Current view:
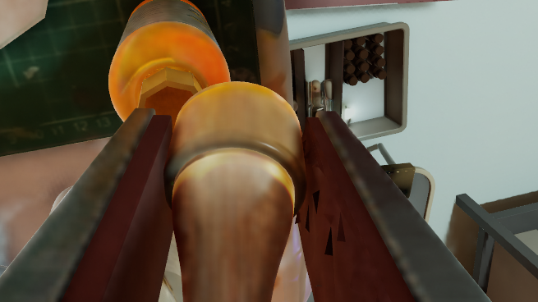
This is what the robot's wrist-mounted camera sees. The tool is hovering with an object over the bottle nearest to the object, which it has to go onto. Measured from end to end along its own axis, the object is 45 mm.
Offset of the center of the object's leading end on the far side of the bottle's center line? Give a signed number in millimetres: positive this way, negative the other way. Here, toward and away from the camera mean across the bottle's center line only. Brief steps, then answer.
Leading end at (237, 135), bottle at (172, 114)
Gap along the axis ≈ 27.4 mm
Pushed straight on, it lands at (219, 85)
Its miss has a component of 20.1 px nearer to the camera
Scale that way ≈ 3.86 px/mm
Offset = 20.1 / 3.86 = 5.2 mm
Answer: -5.2
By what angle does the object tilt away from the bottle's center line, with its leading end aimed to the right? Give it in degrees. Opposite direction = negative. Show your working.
Leading end at (237, 135)
30 mm back along its center line: (228, 281)
If it were straight, that would be at (278, 247)
The difference has a component of 54.2 px to the left
At about 8.34 px/mm, that's 54.2 / 8.34 = 6.5 mm
Its rear end leans asin(6.5 / 30) = 13° that way, so its leading end points to the right
Answer: 13
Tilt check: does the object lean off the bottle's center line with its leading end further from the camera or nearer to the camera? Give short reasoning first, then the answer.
If it were straight, the object would be seen about 28° from end-on
It's seen about 37° from end-on
Its rear end leans 37 - 28 = 9° further from the camera, so its leading end points nearer to the camera
Answer: Nearer
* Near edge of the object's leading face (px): (227, 80)
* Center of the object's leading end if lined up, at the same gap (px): (175, 173)
